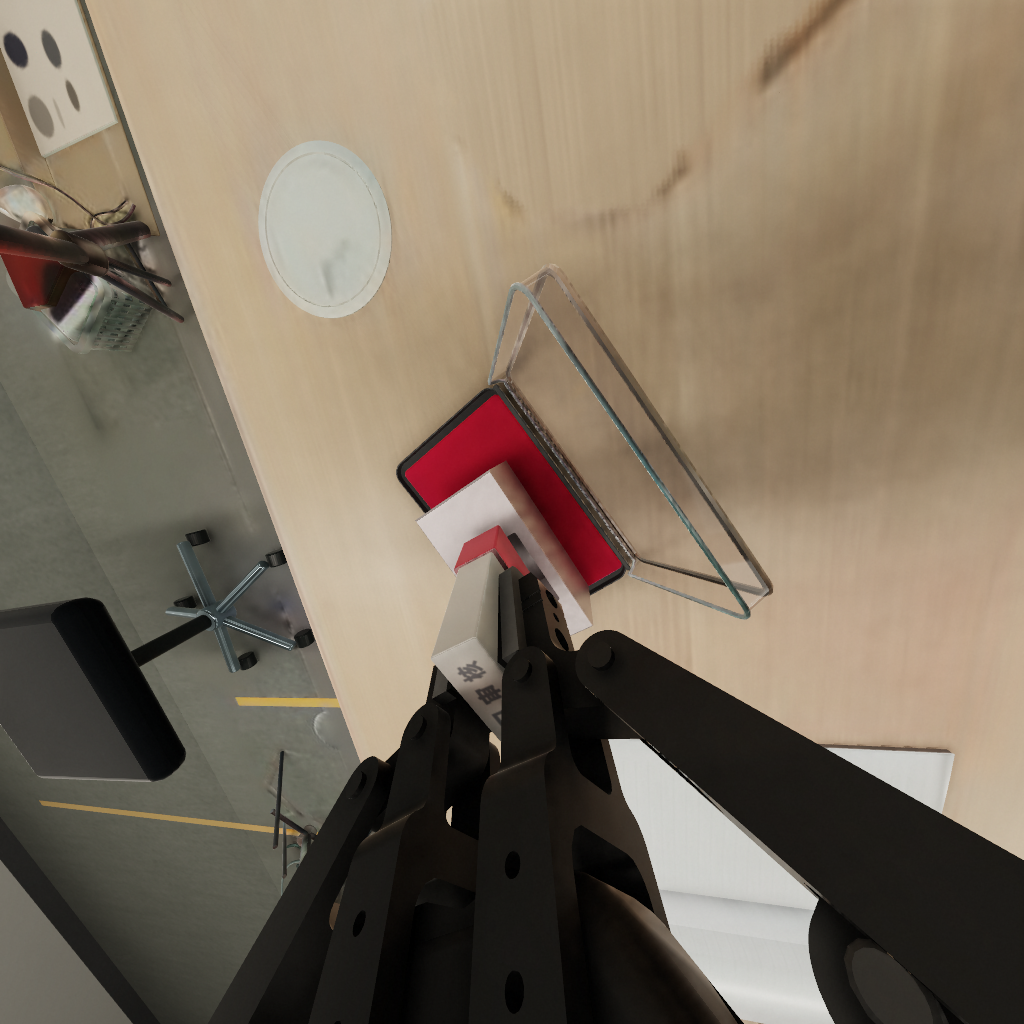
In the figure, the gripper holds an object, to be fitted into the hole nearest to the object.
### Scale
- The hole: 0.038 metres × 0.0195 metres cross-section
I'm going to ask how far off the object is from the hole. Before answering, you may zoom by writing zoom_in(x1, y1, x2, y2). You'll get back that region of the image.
zoom_in(320, 430, 620, 730)
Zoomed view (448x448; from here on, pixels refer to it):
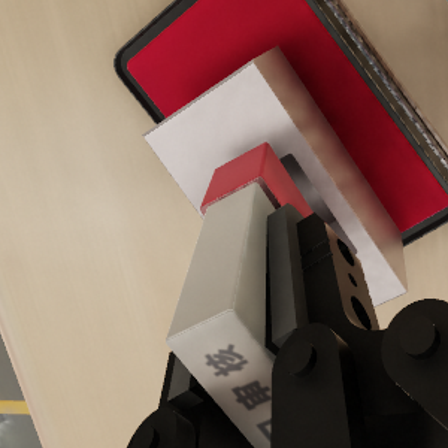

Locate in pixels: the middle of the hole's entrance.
x=299, y=217

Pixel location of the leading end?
x=272, y=204

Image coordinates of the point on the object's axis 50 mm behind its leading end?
x=259, y=331

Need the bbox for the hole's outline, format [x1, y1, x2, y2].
[239, 152, 359, 278]

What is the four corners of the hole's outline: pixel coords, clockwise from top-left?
x=239, y=182, x=291, y=152, x=359, y=252, x=306, y=278

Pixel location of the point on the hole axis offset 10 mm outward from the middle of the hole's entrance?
x=294, y=233

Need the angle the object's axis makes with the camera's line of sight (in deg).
30°

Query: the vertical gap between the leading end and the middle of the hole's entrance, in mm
5 mm

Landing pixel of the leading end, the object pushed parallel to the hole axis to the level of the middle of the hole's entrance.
x=276, y=197

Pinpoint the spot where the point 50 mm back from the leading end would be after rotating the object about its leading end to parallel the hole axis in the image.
x=222, y=312

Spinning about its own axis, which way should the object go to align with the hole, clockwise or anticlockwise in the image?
It should go anticlockwise.

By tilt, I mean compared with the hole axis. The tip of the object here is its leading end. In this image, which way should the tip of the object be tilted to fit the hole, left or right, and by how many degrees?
Right, 9 degrees

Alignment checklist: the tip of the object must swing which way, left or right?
right

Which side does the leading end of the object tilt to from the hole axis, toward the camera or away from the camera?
toward

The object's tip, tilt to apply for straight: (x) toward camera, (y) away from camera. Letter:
y

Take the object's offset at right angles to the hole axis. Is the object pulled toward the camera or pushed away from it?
pulled

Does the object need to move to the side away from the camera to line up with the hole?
Yes

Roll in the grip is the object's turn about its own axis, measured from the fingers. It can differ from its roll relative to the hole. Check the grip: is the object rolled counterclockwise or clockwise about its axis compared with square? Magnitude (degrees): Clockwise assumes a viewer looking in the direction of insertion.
clockwise, 7°

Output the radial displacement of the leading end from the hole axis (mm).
9 mm
